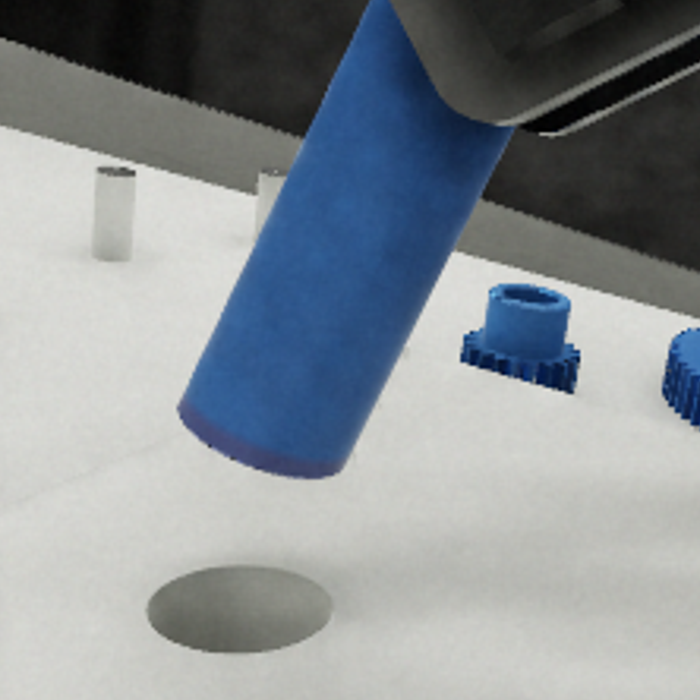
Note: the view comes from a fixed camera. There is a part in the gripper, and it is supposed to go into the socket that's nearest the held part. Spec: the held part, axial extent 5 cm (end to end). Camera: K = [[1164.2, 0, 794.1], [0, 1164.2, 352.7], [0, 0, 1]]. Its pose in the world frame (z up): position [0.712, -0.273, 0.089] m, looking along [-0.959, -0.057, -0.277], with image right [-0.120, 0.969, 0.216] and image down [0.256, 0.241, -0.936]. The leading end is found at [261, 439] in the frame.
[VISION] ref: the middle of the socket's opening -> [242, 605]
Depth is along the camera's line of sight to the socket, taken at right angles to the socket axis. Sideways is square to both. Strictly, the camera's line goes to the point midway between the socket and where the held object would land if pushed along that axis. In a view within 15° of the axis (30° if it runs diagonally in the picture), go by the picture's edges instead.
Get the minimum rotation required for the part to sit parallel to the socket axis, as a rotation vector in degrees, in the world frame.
[15, 10, 0]

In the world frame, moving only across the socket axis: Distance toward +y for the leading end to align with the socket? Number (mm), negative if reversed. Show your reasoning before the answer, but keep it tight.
Move to the right ≈ -0.3 mm, along [-0.48, 0.88, 0.00]
Move away from the viewer ≈ -0.1 mm, along [-0.88, -0.48, 0.00]
y: -0.3 × 0.88 + -0.1 × -0.48 = -0.2 mm
Final answer: -0.2

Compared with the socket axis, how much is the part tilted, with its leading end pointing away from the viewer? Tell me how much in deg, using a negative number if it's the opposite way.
-1

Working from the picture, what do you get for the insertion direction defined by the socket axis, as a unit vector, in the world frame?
[0.00, 0.00, -1.00]
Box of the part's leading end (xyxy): [174, 398, 342, 483]
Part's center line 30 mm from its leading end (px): [398, 163]
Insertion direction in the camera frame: [-0.22, 0.94, 0.28]
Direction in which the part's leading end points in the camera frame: [-0.48, 0.87, 0.11]
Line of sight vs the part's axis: 69°
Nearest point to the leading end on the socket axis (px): [258, 440]
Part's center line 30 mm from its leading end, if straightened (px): [291, 132]
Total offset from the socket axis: 0.3 mm
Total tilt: 18°
